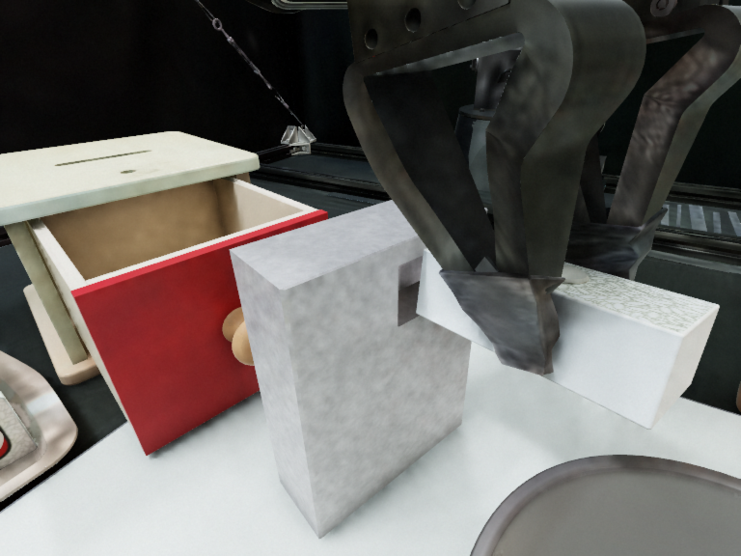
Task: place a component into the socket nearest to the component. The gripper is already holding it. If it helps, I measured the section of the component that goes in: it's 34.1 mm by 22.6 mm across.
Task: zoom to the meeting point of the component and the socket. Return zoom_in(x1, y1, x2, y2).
zoom_in(281, 80, 741, 540)
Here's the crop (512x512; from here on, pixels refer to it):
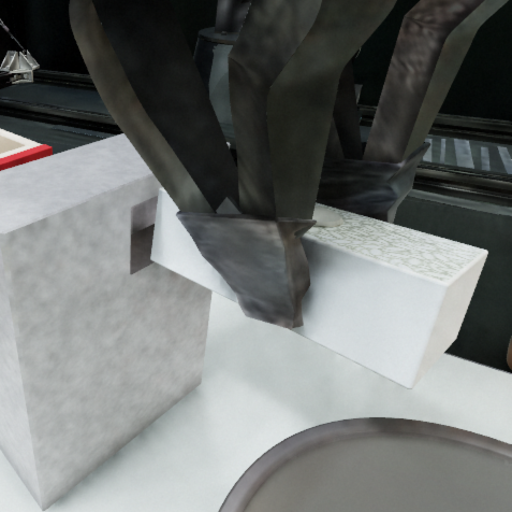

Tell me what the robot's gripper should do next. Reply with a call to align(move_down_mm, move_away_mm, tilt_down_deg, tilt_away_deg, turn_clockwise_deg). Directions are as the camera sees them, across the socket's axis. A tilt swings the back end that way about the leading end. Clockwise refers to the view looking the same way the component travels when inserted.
align(4.2, -6.2, 4, 3, -12)

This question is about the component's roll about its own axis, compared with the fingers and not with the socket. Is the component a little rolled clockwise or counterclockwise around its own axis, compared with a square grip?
Clockwise

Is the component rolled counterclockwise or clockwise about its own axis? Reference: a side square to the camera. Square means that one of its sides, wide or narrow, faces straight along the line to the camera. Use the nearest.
Counterclockwise
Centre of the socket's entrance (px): (171, 222)
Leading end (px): (190, 216)
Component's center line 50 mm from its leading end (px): (352, 276)
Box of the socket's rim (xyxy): [130, 172, 210, 275]
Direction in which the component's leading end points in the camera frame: [-0.63, -0.29, 0.72]
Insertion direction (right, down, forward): [-0.64, -0.37, 0.68]
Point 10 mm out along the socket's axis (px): (196, 235)
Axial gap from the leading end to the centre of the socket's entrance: 1 mm
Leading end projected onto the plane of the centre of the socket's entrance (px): (187, 215)
